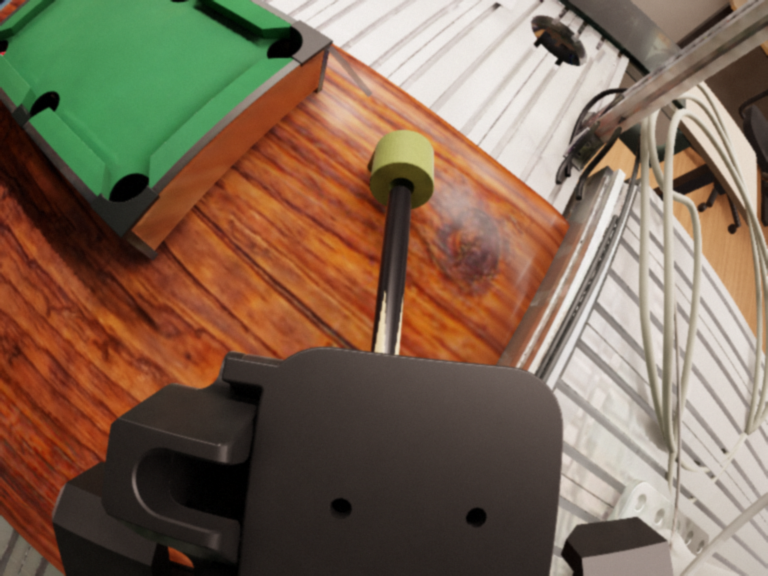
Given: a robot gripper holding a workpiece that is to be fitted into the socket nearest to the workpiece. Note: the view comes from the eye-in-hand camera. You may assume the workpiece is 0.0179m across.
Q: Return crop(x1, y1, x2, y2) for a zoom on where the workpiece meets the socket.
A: crop(340, 130, 440, 230)
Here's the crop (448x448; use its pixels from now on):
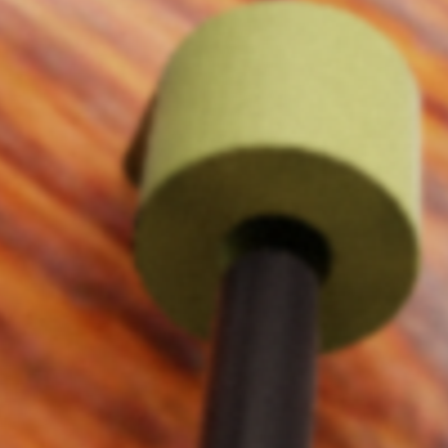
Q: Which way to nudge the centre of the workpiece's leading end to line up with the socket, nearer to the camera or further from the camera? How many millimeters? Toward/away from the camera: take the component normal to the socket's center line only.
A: Further, 3 mm
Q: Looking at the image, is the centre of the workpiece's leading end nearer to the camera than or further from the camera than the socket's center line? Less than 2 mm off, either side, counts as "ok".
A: Nearer
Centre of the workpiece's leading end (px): (270, 279)
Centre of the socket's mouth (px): (276, 258)
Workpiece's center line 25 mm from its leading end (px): (260, 382)
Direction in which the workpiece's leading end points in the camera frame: [0.09, -0.81, 0.58]
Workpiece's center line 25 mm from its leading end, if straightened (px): (260, 384)
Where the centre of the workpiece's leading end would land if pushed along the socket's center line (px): (273, 245)
